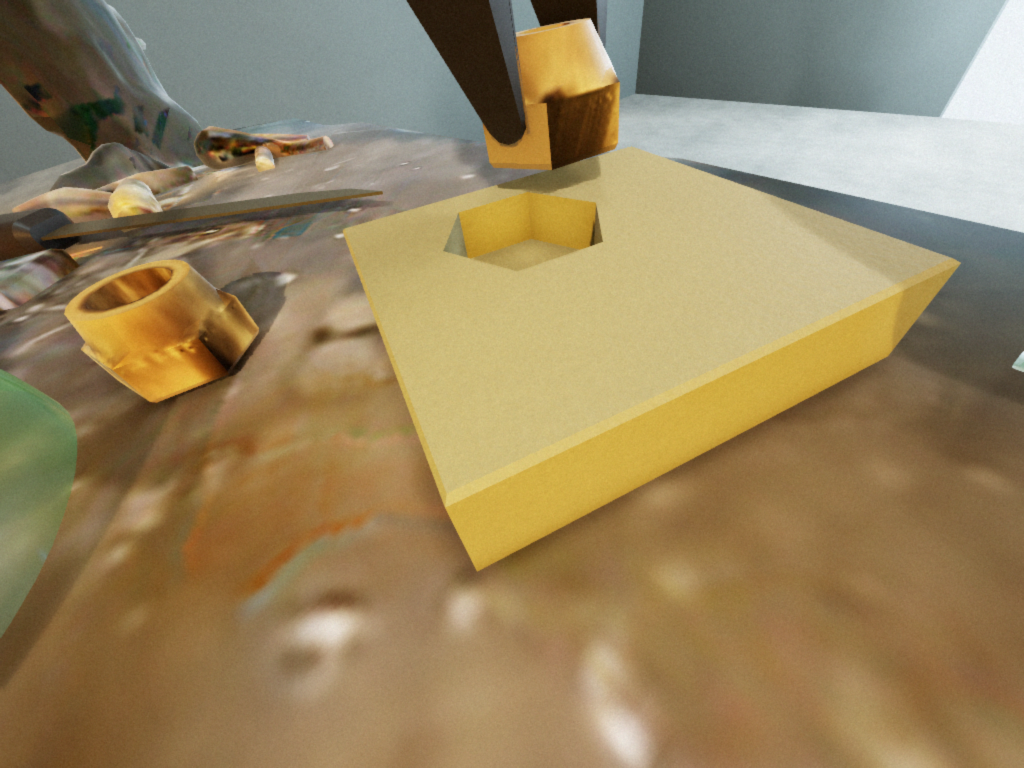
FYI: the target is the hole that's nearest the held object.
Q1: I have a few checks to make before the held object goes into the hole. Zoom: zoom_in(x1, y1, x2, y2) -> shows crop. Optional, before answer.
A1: zoom_in(310, 0, 740, 430)
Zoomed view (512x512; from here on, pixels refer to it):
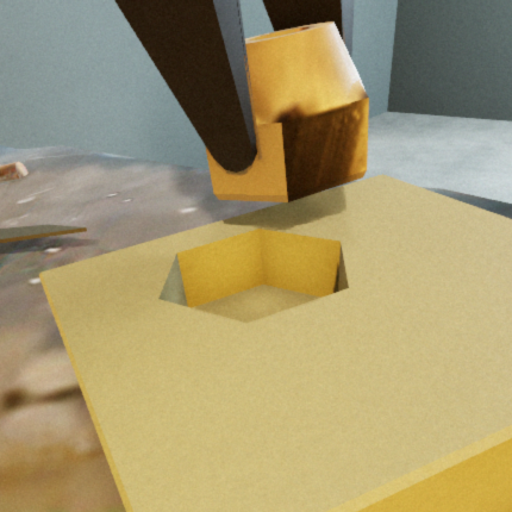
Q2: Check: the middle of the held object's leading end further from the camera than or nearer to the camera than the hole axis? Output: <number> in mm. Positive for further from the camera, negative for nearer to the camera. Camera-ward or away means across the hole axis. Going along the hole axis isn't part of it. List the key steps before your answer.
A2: Leading end at (289, 177), hole at (253, 268)
Gap along the axis ≈ 8.6 mm
Pushed straight in, it lands at (291, 230)
Its miss has a component of 34.6 px further from the camera
Scale that way ≈ 2.38 px/mm
Offset = 34.6 / 2.38 = 14.5 mm
Answer: +14.5
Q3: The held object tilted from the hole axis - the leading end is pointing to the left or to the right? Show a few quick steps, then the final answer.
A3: Leading end at (289, 177)
10 mm back along its center line: (283, 105)
If it were straight, that would be at (287, 105)
The difference has a component of 3.4 px to the left
At about 6.52 px/mm, that's 3.4 / 6.52 = 0.5 mm
Its rear end leans asin(0.5 / 10) = 3° that way, so its leading end points to the right
Answer: Right
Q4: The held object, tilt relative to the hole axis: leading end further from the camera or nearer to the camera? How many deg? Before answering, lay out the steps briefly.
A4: If it were straight, the held object would be seen about 75° from end-on
It's seen about 76° from end-on
Its rear end leans 76 - 75 = 1° further from the camera, so its leading end points nearer to the camera
Answer: 1° nearer
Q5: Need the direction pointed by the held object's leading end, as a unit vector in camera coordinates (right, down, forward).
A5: [0.16, 0.71, 0.69]
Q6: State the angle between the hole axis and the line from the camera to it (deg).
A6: 66
